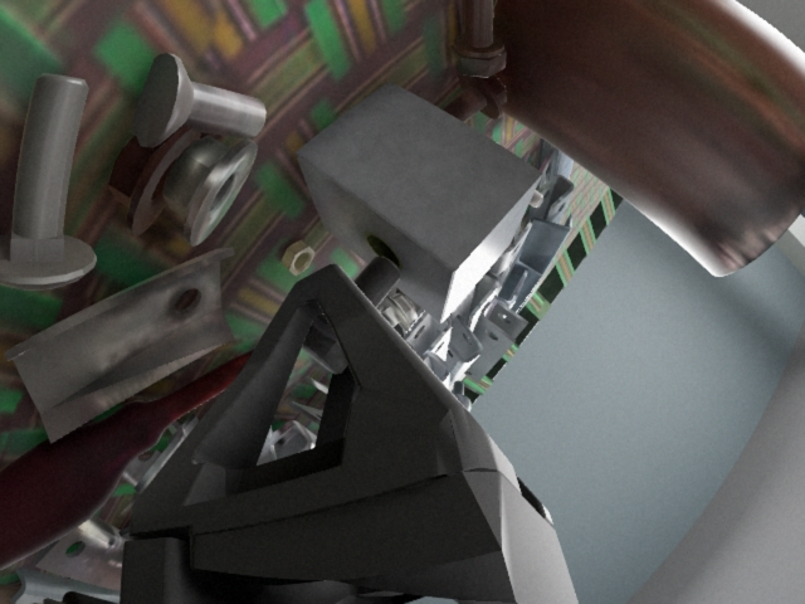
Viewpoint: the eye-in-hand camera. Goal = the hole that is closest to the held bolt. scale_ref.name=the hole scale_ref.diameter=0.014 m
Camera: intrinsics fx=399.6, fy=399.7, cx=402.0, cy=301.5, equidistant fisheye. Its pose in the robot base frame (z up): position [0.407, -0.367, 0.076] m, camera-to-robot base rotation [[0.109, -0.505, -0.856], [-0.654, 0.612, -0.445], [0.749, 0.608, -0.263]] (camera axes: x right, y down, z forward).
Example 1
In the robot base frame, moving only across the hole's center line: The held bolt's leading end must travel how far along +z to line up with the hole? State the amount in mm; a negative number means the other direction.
-4.3
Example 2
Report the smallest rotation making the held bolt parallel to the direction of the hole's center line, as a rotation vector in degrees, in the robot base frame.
[-5, -1, 2]
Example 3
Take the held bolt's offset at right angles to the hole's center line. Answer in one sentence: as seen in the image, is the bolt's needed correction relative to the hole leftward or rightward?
Its needed correction is leftward.
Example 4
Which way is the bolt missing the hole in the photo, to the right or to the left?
It's missing it to the right.
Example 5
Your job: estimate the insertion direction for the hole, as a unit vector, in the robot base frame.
[0.23, -0.97, 0.00]
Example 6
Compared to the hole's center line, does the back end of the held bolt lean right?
yes
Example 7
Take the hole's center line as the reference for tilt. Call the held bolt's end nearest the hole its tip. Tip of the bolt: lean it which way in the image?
Right
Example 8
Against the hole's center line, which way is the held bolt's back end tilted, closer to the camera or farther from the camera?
closer
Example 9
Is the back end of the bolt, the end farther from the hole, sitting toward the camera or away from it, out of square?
Toward the camera
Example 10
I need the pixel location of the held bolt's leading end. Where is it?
(389, 265)
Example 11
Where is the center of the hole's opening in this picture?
(383, 251)
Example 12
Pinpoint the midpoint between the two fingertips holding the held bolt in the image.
(342, 303)
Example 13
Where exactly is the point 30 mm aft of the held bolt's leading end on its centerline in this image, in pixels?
(327, 341)
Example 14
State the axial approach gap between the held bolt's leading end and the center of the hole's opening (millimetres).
2.0 mm
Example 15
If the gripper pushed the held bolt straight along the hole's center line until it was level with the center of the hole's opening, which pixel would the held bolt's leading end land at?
(393, 260)
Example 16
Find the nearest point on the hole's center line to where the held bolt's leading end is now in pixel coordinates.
(378, 255)
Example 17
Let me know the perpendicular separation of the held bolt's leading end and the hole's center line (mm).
4.4 mm
